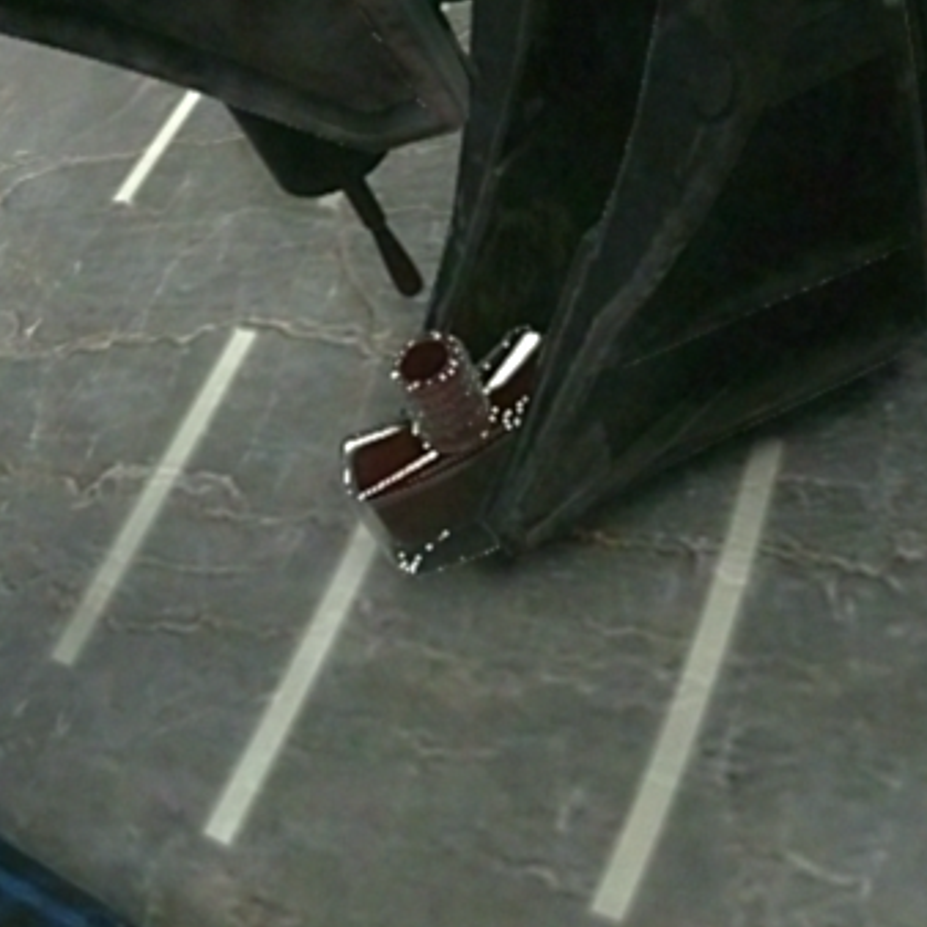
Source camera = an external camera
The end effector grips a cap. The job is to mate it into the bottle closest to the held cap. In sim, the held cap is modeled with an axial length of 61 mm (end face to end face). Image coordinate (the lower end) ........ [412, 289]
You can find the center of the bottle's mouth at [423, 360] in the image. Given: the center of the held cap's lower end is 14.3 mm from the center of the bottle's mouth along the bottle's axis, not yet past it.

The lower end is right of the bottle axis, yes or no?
yes

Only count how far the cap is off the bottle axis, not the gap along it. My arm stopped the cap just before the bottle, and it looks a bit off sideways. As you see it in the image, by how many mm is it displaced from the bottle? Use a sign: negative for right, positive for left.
-3.2 mm

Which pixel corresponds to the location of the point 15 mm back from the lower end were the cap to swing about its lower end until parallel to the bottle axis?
[369, 210]

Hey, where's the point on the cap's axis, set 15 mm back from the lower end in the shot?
[367, 211]

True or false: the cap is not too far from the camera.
True

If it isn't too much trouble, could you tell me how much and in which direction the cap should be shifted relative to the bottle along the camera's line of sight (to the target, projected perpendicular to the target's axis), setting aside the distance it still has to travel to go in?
1.3 mm away from the camera

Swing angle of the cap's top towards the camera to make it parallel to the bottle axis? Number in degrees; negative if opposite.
0

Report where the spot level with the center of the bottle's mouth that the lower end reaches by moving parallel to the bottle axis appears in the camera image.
[447, 355]
